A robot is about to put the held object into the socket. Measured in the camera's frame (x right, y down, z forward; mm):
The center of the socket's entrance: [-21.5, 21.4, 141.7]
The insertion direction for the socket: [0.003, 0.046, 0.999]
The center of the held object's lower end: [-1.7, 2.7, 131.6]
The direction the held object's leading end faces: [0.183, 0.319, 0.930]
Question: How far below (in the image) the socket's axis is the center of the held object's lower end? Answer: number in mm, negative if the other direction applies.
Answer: -18.3
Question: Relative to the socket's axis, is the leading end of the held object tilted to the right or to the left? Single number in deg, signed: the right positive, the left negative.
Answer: +10
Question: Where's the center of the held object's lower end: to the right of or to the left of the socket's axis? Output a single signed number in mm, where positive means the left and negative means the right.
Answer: -19.8
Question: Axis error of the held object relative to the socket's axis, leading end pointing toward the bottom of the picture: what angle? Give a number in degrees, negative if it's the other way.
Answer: +16
